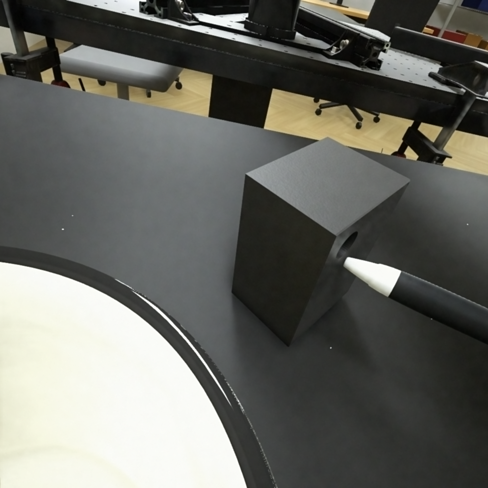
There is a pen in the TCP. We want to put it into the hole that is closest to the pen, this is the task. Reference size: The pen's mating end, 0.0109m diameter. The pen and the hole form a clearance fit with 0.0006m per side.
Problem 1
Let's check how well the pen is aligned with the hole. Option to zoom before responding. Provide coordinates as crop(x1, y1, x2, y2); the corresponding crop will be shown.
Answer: crop(338, 190, 488, 340)
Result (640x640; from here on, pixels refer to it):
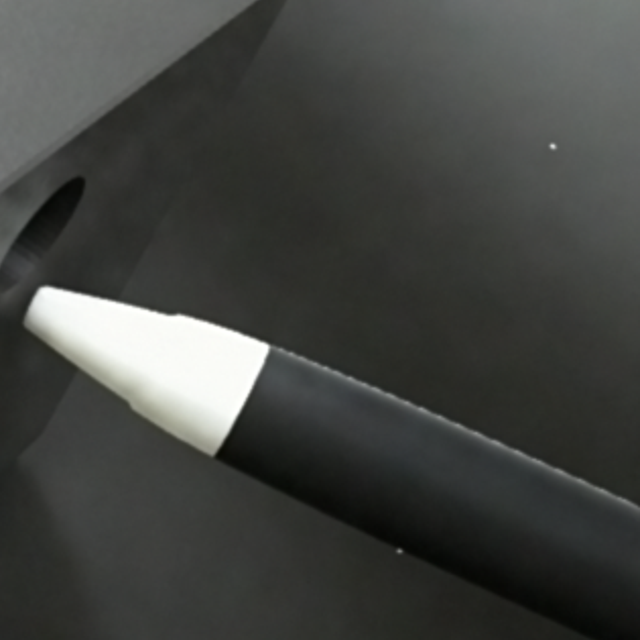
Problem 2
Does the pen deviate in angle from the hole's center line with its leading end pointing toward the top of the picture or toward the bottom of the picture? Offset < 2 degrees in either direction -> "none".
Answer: down
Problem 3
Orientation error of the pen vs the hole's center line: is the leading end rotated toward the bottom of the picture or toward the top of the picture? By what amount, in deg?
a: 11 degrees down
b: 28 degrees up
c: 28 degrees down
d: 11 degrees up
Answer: a
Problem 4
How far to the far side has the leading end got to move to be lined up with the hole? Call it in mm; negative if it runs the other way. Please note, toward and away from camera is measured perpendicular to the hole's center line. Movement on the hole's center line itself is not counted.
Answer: -8.0
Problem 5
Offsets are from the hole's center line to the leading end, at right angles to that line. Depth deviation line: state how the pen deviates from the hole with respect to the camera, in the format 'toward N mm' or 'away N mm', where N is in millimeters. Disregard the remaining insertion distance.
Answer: away 8.0 mm
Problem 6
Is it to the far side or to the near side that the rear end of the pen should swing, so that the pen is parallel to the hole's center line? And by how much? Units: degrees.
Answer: 6 degrees to the near side
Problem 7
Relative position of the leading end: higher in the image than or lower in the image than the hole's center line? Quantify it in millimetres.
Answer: 5.1 mm lower
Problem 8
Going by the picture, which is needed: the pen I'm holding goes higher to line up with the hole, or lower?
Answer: higher
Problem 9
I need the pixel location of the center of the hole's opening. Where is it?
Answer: (38, 236)
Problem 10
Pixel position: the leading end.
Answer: (32, 305)
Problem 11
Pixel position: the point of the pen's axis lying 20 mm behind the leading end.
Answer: (261, 410)
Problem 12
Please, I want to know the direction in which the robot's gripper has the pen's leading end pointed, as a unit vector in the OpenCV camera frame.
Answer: [-0.83, -0.41, 0.38]
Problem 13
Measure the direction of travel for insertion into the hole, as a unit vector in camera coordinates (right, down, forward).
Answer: [-0.68, -0.57, 0.46]
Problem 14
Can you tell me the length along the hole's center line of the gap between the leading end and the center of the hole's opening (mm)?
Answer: 1.4
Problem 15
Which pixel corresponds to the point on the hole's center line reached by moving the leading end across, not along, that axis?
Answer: (52, 245)
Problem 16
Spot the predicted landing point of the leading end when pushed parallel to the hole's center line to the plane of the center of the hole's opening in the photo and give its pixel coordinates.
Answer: (19, 296)
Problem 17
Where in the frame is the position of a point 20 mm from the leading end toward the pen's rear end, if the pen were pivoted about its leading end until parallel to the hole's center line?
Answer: (234, 451)
